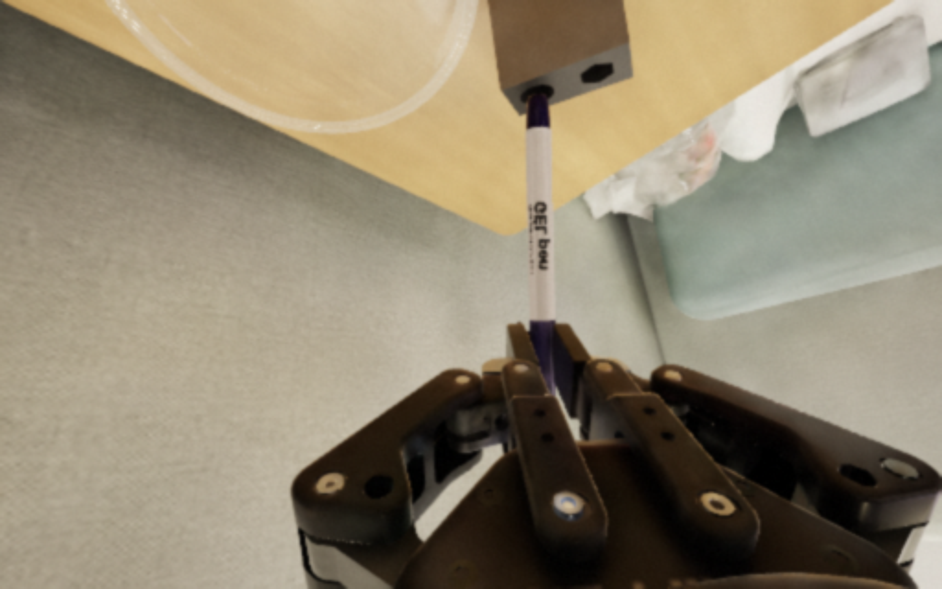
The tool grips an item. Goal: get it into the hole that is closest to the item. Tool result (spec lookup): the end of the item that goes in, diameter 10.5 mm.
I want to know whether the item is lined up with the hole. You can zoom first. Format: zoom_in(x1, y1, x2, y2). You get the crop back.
zoom_in(440, 20, 630, 210)
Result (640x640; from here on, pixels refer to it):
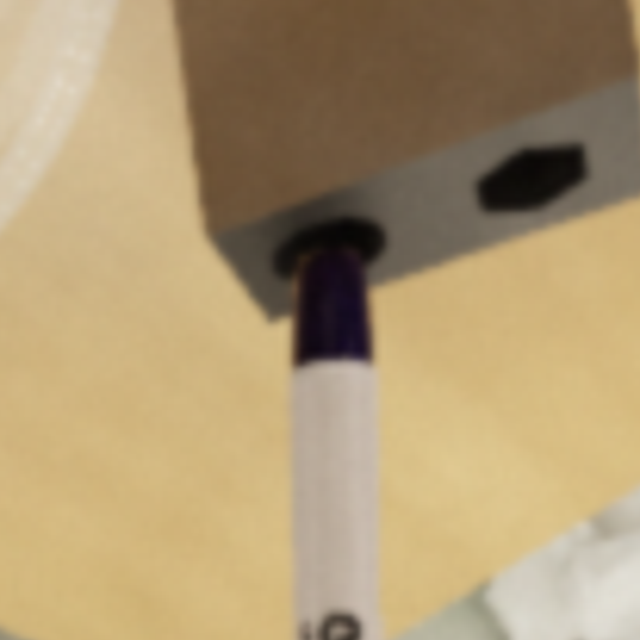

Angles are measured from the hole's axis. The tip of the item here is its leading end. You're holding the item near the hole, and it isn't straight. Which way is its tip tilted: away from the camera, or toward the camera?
toward

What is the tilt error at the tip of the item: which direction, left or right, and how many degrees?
Right, 7.3°

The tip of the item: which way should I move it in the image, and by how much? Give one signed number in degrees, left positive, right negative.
7.3°
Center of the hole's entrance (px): (329, 252)
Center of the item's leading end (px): (330, 252)
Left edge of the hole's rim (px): (272, 266)
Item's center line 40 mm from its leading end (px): (335, 590)
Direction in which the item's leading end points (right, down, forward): [-0.02, -1.00, -0.04]
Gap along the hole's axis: 2.4 mm
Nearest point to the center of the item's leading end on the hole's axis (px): (331, 271)
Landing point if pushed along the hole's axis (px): (327, 233)
